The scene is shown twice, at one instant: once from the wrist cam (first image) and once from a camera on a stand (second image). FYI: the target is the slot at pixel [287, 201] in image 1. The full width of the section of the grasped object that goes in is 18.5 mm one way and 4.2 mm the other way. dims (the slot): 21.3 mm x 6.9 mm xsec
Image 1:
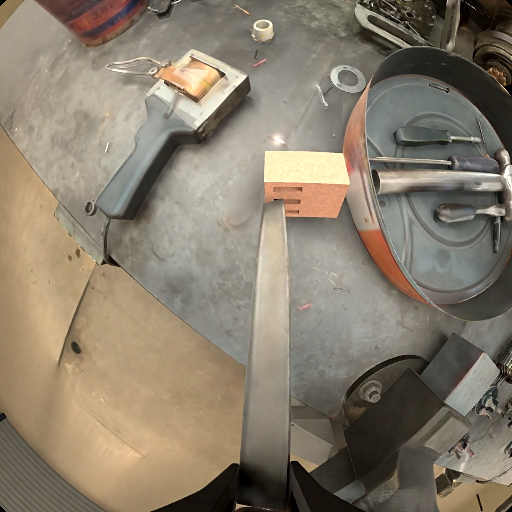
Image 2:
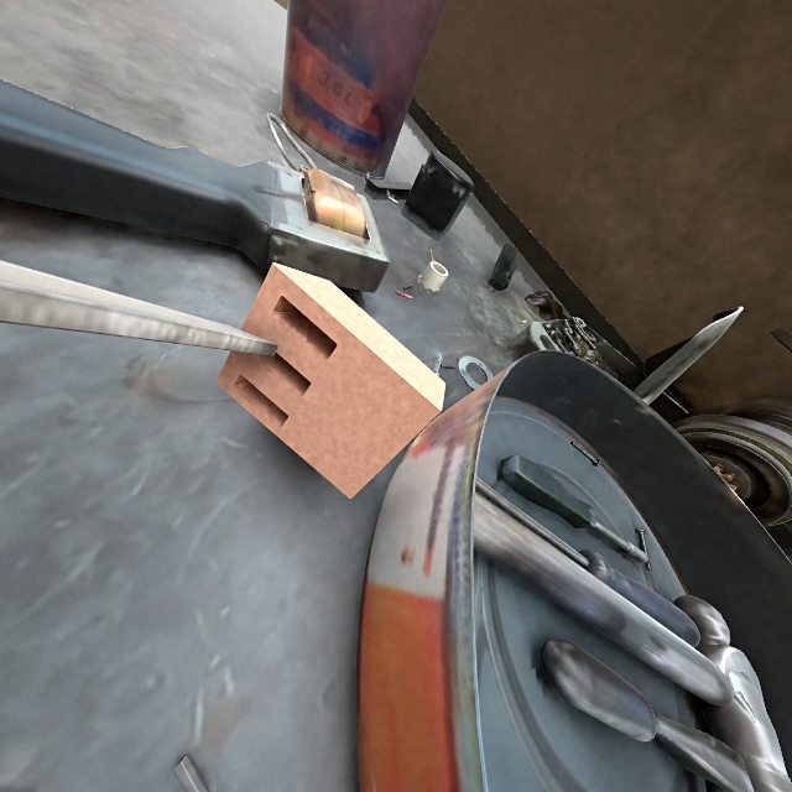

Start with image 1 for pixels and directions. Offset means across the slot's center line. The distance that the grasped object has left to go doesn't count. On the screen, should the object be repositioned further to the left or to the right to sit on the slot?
It should be repositioned further to the right.

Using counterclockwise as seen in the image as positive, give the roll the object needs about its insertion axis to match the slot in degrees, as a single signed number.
-20

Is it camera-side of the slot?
Yes.

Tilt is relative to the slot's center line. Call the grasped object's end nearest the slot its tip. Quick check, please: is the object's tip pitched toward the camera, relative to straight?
No
